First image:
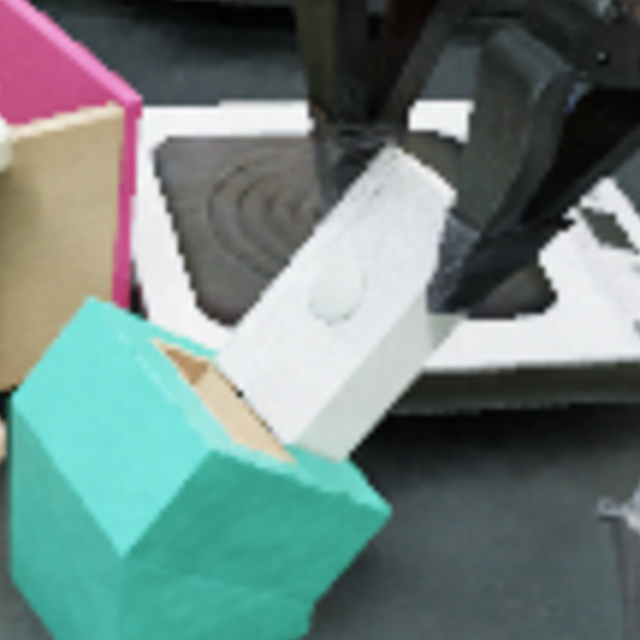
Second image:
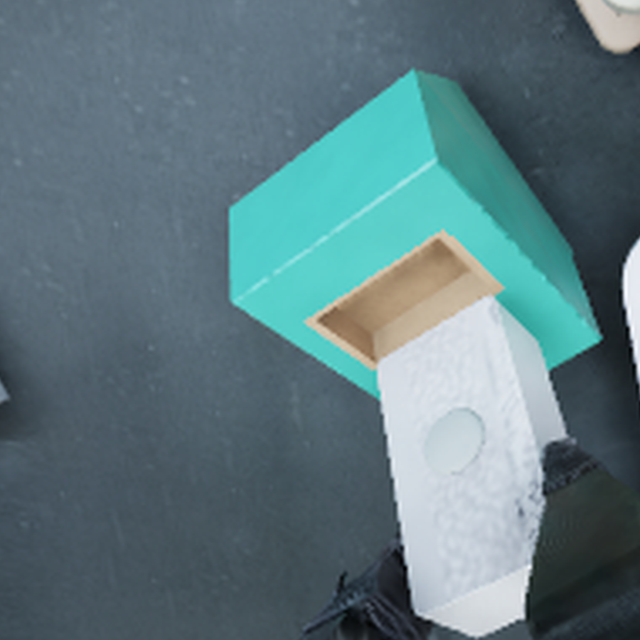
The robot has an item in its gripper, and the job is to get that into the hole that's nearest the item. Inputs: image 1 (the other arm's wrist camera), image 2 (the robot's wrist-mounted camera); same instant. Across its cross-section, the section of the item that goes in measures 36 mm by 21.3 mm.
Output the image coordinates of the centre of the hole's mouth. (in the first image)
(223, 400)
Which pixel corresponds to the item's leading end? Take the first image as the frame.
(273, 412)
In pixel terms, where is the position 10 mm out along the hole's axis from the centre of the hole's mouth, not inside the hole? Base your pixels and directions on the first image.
(248, 368)
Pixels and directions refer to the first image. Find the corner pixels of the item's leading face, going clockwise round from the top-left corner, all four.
(213, 358), (263, 380), (335, 467), (285, 448)
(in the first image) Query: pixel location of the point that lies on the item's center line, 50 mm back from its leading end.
(401, 261)
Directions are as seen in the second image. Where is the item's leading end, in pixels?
(457, 348)
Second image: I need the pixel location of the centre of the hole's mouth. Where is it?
(405, 305)
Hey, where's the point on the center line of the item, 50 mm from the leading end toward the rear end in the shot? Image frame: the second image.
(494, 516)
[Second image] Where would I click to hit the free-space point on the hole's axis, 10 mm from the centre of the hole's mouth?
(411, 335)
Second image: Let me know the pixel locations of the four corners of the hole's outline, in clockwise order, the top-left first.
(314, 320), (439, 237), (493, 290), (376, 363)
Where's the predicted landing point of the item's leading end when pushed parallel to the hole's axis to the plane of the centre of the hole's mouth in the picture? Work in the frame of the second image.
(456, 344)
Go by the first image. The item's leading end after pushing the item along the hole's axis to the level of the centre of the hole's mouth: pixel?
(270, 417)
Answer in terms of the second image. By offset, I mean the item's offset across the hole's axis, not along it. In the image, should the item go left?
Yes
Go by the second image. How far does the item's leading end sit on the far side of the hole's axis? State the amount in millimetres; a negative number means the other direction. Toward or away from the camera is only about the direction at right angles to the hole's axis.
+17.2
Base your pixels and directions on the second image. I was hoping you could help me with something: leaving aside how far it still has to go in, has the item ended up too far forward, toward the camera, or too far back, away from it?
back
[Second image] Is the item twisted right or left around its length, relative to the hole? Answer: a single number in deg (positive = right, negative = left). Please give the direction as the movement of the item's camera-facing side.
+1
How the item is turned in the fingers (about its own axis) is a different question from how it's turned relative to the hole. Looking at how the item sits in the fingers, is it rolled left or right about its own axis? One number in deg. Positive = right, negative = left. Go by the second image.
0
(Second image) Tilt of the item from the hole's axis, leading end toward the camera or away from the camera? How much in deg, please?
toward, 1°
